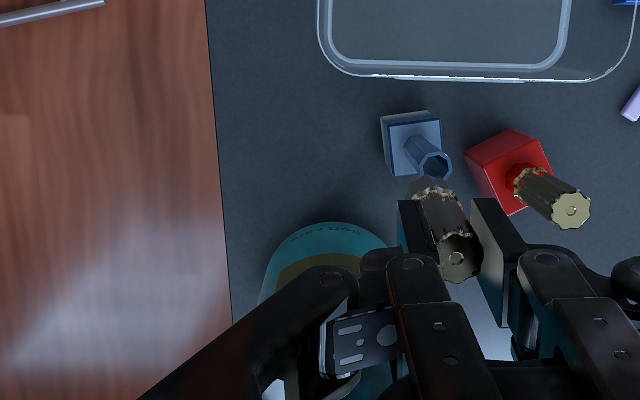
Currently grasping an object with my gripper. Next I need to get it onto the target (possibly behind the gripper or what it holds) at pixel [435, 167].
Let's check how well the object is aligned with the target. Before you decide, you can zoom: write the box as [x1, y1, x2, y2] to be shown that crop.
[350, 130, 470, 250]
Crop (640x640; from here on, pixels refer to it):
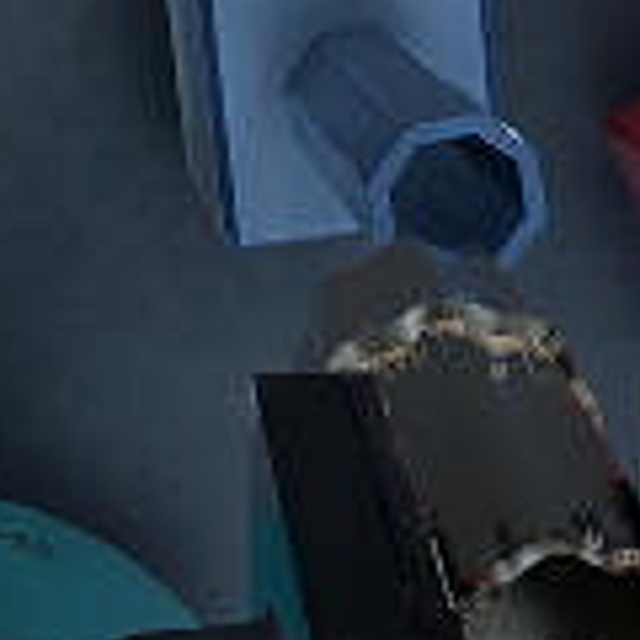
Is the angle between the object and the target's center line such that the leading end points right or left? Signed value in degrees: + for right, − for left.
1
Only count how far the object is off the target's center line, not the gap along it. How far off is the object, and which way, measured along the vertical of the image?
6.4 mm toward the bottom
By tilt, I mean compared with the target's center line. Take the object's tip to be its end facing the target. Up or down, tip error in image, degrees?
Up 5°
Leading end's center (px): (414,356)
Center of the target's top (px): (456,202)
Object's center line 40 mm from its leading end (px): (520,586)
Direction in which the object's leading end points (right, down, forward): [0.03, -0.32, 0.95]
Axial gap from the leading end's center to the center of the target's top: 21.4 mm
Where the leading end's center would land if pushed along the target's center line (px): (366,287)
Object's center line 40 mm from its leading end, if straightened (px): (537,532)
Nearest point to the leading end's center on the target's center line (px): (514,263)
